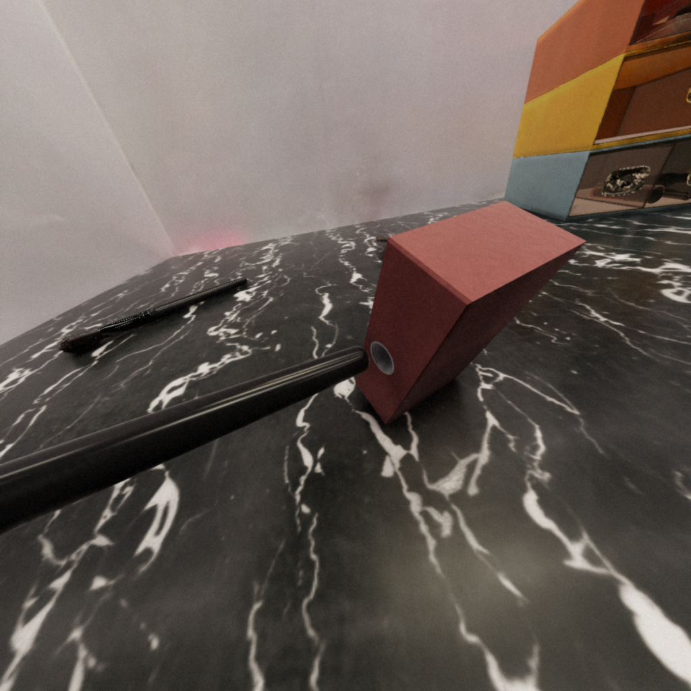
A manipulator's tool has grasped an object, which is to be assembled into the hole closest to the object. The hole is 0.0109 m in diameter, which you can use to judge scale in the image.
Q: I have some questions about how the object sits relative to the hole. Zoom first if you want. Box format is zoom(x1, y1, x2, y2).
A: zoom(220, 260, 410, 450)
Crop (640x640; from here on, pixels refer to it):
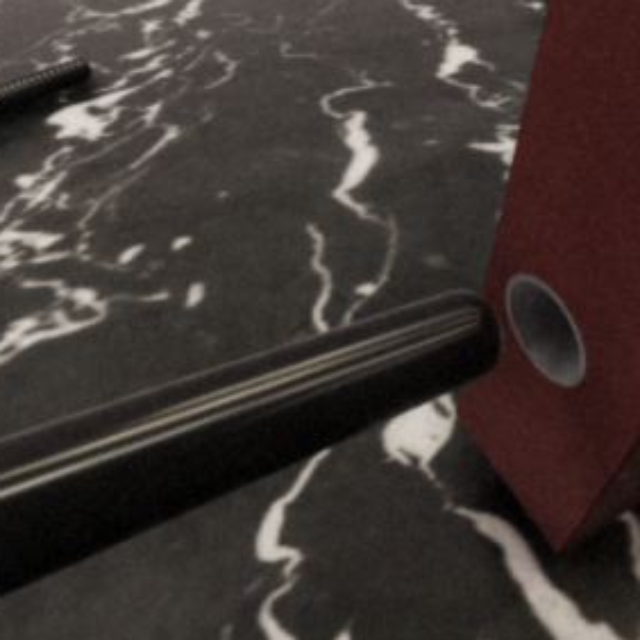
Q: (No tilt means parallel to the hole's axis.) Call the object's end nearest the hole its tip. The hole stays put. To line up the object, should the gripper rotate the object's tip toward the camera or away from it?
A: Rotate the tip 5° toward the camera.
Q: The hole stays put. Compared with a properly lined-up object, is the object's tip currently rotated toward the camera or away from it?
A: The tip is rotated 5° away from the camera.
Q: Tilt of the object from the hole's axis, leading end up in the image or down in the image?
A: Down
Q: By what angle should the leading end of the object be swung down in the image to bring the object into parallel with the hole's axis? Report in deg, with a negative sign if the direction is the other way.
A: -5
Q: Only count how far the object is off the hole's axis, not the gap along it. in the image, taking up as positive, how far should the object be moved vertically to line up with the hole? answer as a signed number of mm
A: -3 mm
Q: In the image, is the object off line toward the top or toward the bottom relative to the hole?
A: Toward the top
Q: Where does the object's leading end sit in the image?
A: (492, 323)
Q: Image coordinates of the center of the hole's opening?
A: (543, 330)
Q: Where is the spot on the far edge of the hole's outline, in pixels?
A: (522, 341)
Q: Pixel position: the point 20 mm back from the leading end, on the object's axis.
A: (308, 396)
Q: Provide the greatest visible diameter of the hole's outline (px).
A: 109
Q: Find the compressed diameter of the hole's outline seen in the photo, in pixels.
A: 51
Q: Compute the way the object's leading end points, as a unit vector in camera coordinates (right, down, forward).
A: [0.85, -0.30, 0.43]
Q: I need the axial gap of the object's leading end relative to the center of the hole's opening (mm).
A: 5
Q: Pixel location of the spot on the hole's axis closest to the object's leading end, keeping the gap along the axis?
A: (506, 350)
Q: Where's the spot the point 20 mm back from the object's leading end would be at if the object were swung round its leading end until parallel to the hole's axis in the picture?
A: (313, 417)
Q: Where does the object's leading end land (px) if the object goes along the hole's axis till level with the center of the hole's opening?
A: (529, 304)
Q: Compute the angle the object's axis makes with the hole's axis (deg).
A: 7
